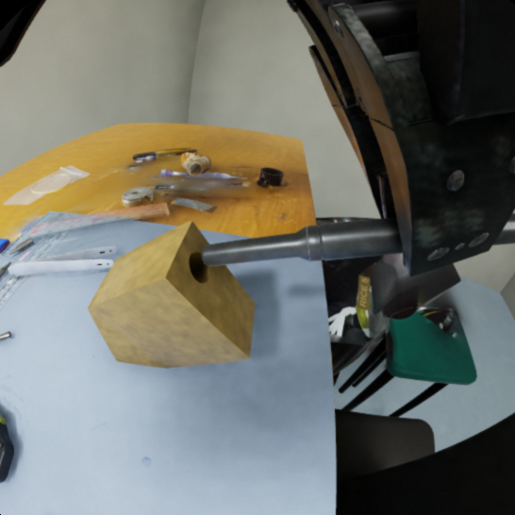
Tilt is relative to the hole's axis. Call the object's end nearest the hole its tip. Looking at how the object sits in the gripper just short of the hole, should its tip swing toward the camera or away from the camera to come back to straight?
Its tip should swing 6° away from the camera.

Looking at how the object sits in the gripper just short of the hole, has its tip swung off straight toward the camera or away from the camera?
Its tip has swung 6° toward the camera.

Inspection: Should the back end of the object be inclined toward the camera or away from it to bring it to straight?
The back end should be inclined 6° toward the camera.

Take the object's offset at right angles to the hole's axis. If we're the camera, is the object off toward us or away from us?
toward us

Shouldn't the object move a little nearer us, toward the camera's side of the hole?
No

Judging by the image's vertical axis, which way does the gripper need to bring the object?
Down

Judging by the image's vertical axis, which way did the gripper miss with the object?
Up

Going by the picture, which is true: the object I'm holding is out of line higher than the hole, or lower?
higher

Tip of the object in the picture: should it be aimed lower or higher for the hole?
lower

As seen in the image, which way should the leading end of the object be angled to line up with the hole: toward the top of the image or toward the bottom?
bottom
